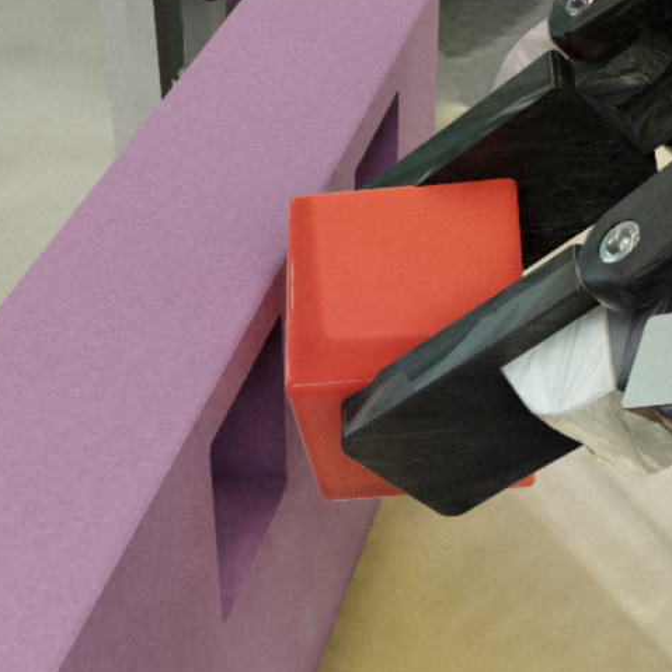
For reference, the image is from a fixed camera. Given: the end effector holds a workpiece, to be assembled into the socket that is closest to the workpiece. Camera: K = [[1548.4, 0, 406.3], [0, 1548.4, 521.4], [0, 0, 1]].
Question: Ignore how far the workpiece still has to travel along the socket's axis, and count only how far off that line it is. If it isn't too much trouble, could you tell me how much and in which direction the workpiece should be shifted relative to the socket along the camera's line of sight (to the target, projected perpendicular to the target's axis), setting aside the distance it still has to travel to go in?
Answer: 7.1 mm away from the camera
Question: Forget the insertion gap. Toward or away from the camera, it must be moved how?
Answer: Away from the camera
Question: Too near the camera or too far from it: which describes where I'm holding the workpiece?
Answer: Too near the camera.
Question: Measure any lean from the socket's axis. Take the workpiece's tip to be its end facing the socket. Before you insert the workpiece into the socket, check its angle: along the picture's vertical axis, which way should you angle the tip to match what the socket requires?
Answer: Up
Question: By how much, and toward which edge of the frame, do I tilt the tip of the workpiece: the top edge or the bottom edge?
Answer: 13° toward the top edge
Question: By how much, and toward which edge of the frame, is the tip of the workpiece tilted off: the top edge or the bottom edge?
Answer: 13° toward the bottom edge
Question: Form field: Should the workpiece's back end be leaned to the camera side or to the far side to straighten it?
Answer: The back end should be leaned 4° to the camera side.
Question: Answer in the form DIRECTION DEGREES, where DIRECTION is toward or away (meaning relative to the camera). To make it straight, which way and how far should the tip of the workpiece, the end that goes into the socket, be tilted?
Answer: away 4
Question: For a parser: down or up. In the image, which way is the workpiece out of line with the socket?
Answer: up
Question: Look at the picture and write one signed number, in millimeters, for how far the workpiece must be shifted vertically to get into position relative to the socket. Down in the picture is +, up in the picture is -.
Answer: +16.3 mm
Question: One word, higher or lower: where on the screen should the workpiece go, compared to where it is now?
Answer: lower
